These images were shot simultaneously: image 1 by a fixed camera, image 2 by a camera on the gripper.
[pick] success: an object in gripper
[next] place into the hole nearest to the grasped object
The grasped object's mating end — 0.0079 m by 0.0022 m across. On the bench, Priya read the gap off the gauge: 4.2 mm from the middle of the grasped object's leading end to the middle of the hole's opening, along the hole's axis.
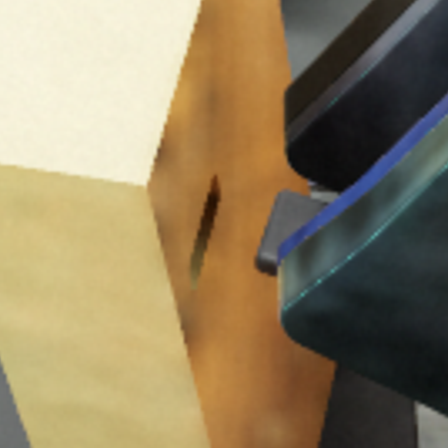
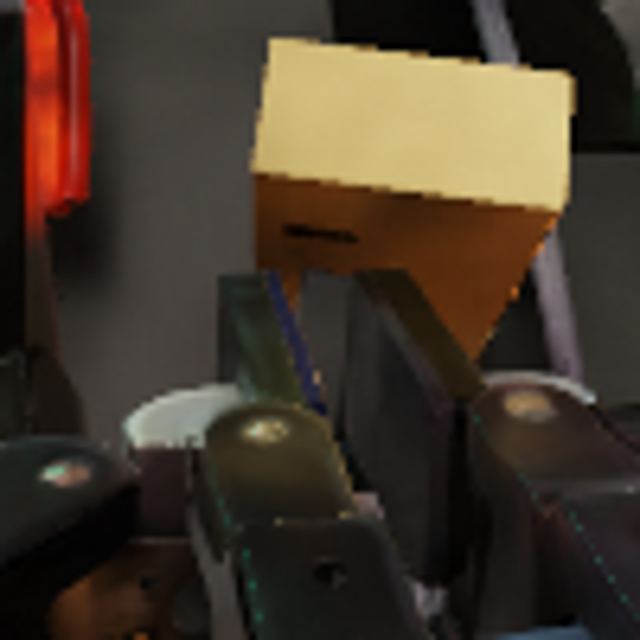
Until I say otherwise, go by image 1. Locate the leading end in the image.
[265, 227]
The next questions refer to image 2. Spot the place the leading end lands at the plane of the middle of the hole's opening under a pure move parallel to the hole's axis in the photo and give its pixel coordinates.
[338, 240]
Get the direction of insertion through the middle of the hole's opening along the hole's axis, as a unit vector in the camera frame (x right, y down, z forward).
[0.19, -0.89, 0.41]
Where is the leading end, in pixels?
[334, 272]
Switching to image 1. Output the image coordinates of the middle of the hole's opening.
[204, 231]
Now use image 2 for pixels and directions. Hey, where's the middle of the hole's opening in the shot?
[320, 234]
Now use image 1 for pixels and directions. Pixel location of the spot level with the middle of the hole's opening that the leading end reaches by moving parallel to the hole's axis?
[213, 219]
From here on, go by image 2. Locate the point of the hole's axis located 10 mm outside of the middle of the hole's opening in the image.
[310, 310]
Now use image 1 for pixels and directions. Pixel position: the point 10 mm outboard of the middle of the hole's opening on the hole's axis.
[329, 251]
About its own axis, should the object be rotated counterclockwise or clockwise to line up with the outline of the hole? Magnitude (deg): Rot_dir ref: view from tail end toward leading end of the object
9 deg counterclockwise
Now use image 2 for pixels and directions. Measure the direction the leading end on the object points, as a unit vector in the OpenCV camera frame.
[0.20, -0.96, 0.18]
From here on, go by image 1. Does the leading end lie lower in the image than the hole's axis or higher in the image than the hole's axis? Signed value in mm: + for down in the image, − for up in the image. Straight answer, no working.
-1.0
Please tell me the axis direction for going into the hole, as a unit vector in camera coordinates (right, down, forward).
[-0.93, -0.08, 0.37]
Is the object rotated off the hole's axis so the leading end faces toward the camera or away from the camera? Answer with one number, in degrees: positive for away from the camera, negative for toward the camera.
-10
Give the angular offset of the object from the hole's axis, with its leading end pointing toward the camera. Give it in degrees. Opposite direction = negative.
+10
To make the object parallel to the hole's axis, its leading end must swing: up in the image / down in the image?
down
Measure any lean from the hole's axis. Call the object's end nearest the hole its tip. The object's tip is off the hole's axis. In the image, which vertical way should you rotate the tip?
Down
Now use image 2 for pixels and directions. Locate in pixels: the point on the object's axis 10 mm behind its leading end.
[319, 351]
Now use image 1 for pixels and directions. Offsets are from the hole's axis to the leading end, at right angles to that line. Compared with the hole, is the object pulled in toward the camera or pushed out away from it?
Pushed out
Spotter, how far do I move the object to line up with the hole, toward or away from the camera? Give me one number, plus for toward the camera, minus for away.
+2.7 mm
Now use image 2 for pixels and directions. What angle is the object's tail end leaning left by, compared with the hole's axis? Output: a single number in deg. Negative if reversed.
+3
